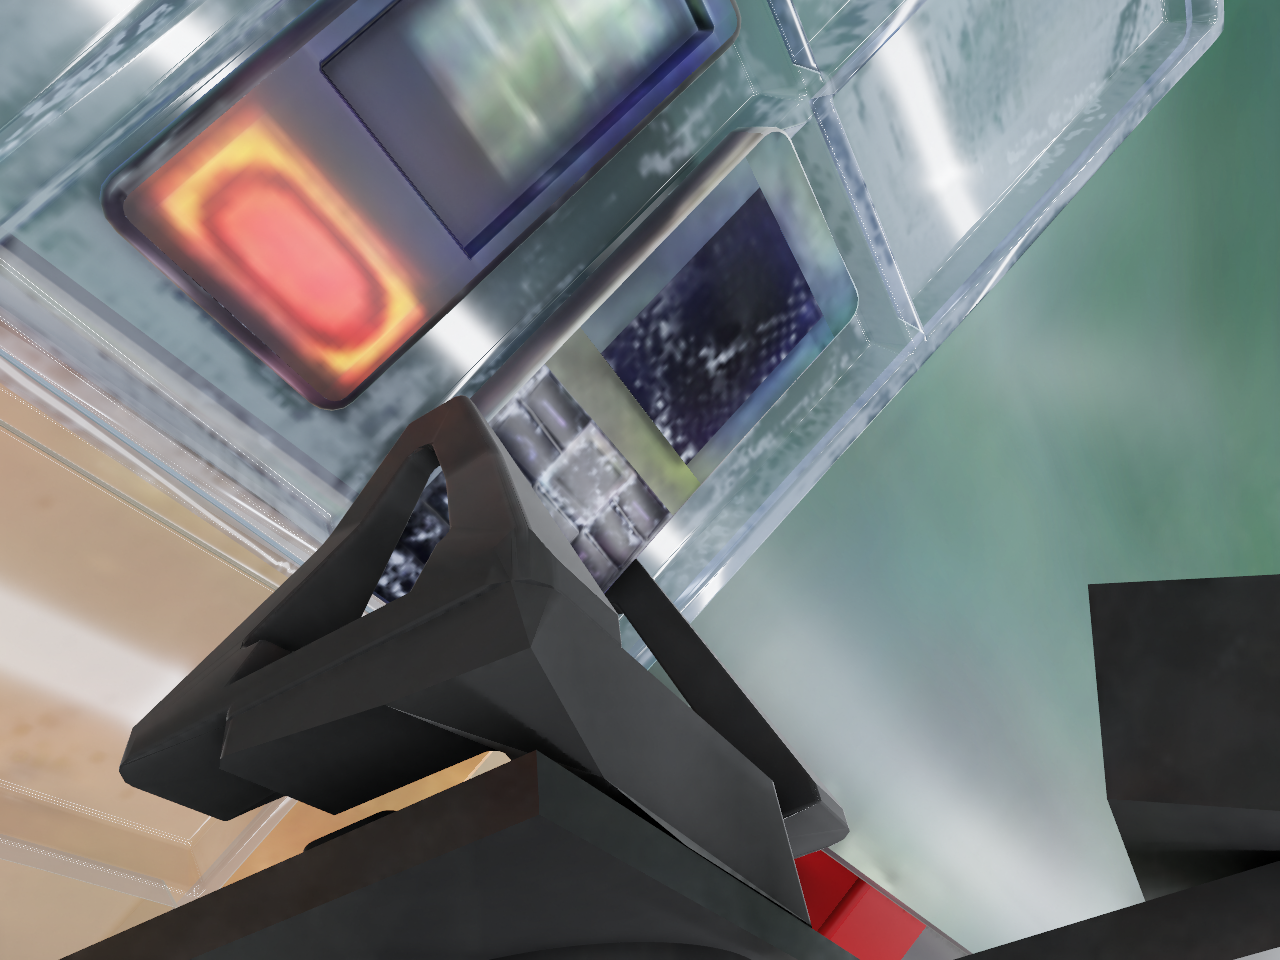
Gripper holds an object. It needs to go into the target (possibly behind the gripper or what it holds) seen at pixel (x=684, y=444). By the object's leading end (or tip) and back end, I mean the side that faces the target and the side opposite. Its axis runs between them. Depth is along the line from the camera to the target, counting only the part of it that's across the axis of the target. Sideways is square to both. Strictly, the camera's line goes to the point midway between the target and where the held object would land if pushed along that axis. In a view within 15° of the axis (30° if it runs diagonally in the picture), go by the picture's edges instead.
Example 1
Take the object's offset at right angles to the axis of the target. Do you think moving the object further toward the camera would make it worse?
Yes
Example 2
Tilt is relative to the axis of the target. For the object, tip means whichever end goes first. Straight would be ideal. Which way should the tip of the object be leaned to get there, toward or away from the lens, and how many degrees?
Away from the lens, 2°
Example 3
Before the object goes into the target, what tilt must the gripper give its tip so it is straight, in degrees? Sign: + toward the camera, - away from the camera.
-2°
